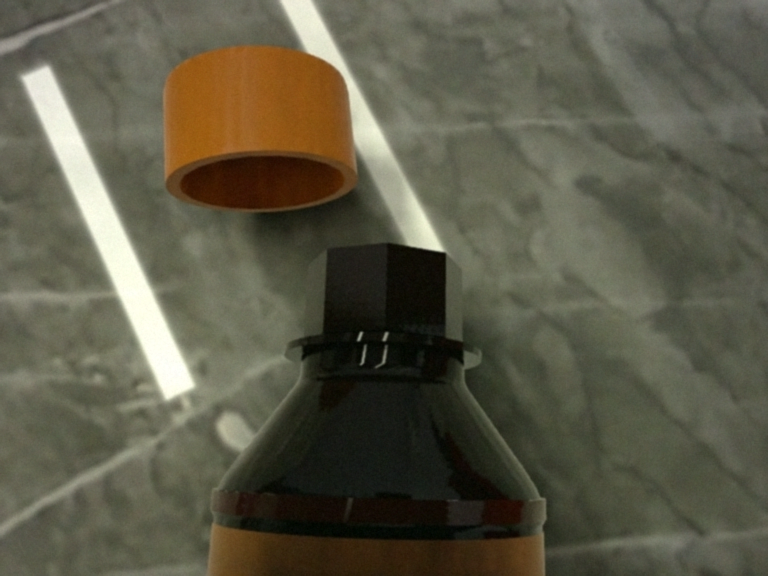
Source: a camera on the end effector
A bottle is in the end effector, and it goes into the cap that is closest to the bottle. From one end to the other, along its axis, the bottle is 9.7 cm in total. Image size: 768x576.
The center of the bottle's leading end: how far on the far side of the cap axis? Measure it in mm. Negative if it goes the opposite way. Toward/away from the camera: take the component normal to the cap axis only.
0.3
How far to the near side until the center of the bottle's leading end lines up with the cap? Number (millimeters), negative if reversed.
0.3
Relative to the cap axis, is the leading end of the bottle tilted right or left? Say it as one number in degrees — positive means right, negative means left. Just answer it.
7
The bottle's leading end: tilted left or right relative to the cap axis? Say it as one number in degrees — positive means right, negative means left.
7
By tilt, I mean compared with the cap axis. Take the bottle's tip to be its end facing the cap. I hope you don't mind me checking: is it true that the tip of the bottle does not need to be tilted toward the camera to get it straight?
No
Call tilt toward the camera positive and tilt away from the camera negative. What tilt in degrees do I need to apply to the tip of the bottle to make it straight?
+6°
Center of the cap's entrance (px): [264, 185]
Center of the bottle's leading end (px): [385, 266]
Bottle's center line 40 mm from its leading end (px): [376, 553]
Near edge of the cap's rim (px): [253, 155]
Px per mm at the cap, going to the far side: 2.2
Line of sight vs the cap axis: 71°
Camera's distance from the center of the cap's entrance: 10.1 cm
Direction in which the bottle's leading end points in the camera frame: [0.03, -0.96, 0.27]
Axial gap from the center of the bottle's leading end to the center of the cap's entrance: 13.7 mm
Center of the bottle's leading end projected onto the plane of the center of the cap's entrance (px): [377, 178]
